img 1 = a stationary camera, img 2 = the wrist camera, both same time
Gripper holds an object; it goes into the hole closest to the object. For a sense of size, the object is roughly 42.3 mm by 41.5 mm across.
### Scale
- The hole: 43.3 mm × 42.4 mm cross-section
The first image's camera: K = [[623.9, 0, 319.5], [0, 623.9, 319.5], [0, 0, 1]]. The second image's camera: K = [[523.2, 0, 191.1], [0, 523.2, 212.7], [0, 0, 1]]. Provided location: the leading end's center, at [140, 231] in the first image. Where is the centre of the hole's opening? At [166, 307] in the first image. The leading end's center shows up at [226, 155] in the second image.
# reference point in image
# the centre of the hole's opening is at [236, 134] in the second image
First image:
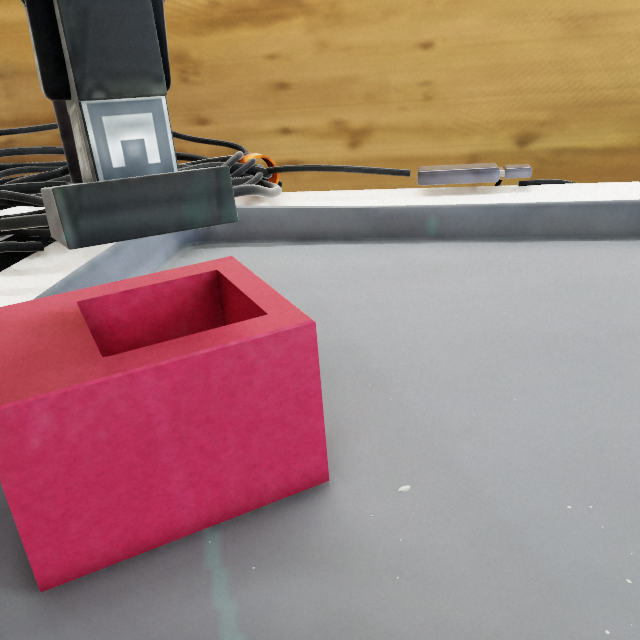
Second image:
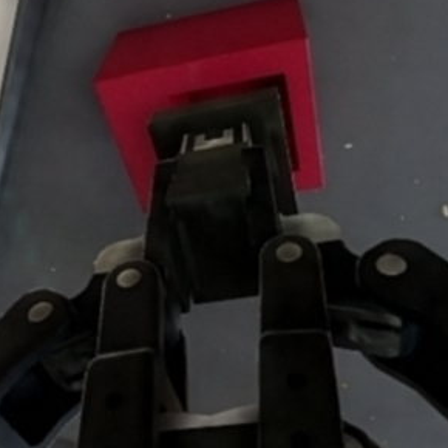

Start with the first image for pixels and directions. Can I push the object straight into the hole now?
Not yet. Swing the object's tail end 10° closer to the camera, pivoting on its leading end. Move the object 3.0 mm right and 4.4 mm closer to the camera. Then slide it straight in.
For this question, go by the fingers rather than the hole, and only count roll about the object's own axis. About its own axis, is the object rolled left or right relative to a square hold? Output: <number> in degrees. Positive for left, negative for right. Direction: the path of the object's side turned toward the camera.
-1
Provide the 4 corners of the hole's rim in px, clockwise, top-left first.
[76, 301], [218, 269], [268, 314], [98, 359]
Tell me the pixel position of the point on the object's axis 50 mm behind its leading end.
[101, 29]
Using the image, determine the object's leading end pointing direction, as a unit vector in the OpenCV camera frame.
[0.12, 0.96, 0.26]
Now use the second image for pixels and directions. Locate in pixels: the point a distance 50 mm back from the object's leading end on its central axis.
[221, 228]
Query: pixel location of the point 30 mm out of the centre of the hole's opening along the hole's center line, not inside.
[235, 180]
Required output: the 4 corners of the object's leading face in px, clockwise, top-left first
[153, 111], [277, 85], [296, 196], [182, 215]
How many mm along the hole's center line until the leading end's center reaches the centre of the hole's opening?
21.2 mm
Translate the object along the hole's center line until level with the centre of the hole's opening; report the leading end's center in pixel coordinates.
[228, 125]
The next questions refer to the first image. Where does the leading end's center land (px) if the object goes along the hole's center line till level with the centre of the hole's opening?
[154, 304]
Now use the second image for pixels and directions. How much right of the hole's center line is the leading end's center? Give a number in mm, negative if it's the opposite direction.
-3.3
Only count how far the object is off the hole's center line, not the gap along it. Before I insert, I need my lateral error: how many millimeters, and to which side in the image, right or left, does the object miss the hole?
3.3 mm, left
